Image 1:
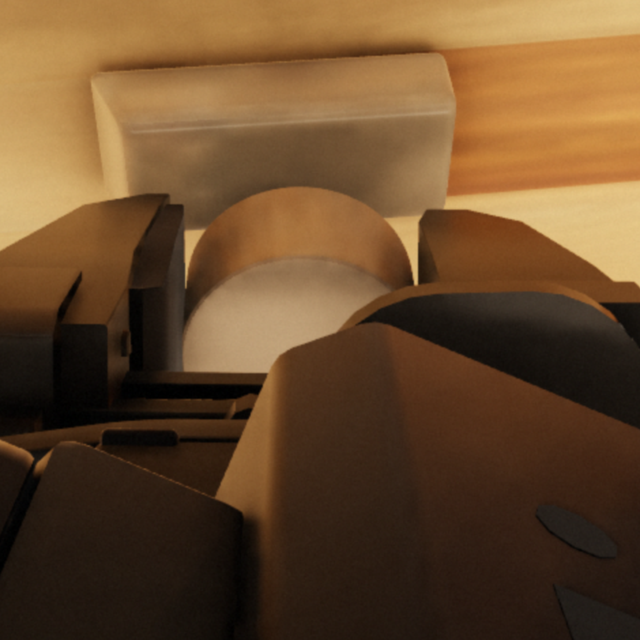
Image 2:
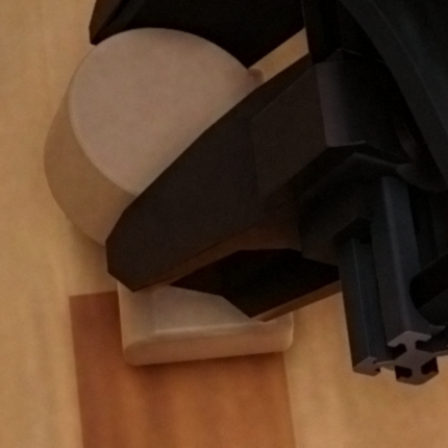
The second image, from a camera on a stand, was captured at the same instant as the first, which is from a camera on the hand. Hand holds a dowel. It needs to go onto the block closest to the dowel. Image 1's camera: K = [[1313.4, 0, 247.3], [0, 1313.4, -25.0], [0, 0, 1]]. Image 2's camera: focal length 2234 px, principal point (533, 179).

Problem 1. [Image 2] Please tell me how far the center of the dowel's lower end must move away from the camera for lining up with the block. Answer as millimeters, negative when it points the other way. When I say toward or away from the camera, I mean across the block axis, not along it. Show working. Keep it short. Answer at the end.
Image 2: leading end at (144, 171), block at (200, 197)
Image 1: leading end at (299, 281), block at (289, 176)
Let g be the gap along the axis, d the offset away from image 2's camera, and s the offset to the right in image 2
s ≈ -7.3 mm
In image 2 it looks 3.8 mm out along the axis: 0.42 g + 0.91 d + 0.03 s = 3.8
In image 1 it looks 12.5 mm out along the axis: 0.75 g - 0.07 d - 0.65 s = 12.5
Solving: g = 10.3 mm, d = -0.3 mm
Final answer: 0.3
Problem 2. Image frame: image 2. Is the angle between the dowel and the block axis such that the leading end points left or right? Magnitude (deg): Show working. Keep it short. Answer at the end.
Leading end at (144, 171)
10 mm back along its center line: (164, 132)
If it were straight, that would be at (140, 137)
The difference has a component of 23.7 px right
At about 7.89 px/mm, that's 23.7 / 7.89 = 3.0 mm
Its tail end leans asin(3.0 / 10) = 17° that way, so its leading end points left
Final answer: left, 17 deg
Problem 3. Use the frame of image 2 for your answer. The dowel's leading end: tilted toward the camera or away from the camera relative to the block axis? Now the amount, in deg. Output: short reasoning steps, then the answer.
Leading end at (144, 171)
10 mm back along its center line: (164, 132)
If it were straight, that would be at (140, 137)
The difference has a component of 5.7 px away from the camera
At about 6.97 px/mm, that's 5.7 / 6.97 = 0.8 mm
Its tail end leans asin(0.8 / 10) = 5° that way, so its leading end points toward the camera
Final answer: toward, 5 deg
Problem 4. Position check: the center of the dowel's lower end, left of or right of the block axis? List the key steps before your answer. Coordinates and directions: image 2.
Leading end at (144, 171), block at (200, 197)
Gap along the axis ≈ 10.2 mm
Pushed straight on, it lands at (147, 203)
Its miss has a component of 53.9 px left
Scale that way ≈ 7.41 px/mm
Offset = 53.9 / 7.41 = 7.3 mm
Final answer: left
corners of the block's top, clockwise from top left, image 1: (118, 128), (459, 106), (446, 220), (132, 242)
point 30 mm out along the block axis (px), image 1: (316, 393)
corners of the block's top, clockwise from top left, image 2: (112, 73), (262, 62), (292, 326), (134, 341)
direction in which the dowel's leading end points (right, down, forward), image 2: [-0.40, 0.50, 0.77]
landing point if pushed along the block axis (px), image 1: (291, 215)
